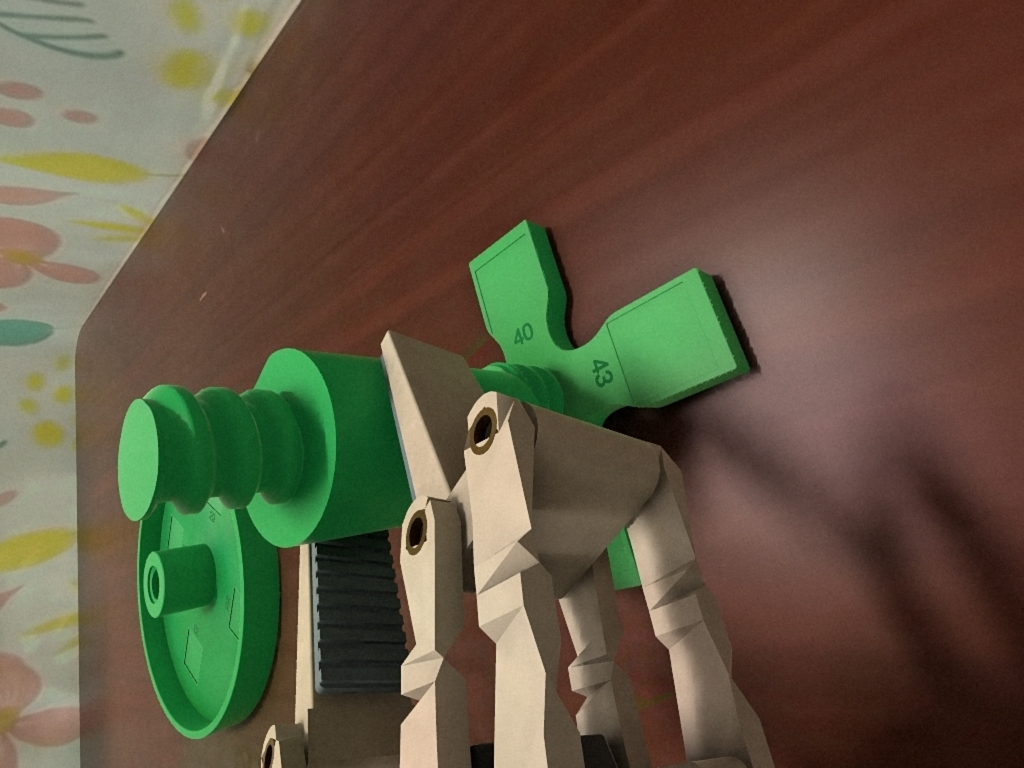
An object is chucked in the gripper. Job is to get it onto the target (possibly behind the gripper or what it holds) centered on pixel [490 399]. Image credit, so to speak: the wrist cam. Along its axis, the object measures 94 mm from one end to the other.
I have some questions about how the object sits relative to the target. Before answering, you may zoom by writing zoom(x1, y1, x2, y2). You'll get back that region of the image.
zoom(120, 280, 510, 670)
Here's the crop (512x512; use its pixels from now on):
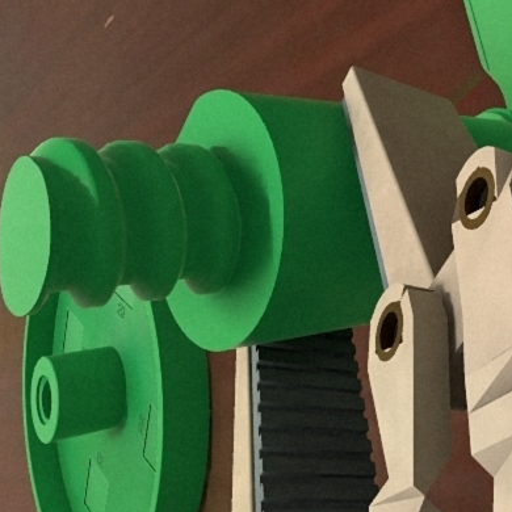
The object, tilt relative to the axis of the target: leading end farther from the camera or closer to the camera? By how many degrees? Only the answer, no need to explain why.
1° farther
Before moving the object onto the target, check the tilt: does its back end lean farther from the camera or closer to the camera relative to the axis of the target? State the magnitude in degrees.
1° closer
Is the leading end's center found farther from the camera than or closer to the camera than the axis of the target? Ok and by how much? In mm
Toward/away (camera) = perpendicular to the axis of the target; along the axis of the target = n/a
4 mm closer
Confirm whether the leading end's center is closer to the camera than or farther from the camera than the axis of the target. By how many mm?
4 mm closer
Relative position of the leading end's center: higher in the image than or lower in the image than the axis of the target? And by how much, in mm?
12 mm lower
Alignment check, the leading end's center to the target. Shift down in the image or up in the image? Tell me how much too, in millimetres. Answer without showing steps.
12 mm up
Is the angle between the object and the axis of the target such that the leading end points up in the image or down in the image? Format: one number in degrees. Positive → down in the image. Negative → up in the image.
0
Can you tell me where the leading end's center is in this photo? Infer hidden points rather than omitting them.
[488, 208]
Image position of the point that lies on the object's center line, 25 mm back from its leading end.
[407, 211]
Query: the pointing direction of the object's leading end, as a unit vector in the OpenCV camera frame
[0.64, 0.05, 0.76]
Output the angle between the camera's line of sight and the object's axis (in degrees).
42
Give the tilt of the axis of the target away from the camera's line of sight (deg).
43
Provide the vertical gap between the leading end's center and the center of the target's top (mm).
3
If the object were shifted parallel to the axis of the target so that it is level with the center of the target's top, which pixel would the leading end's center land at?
[497, 208]
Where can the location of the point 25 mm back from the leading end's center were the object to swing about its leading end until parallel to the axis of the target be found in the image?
[406, 212]
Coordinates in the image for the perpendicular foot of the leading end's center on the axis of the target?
[477, 156]
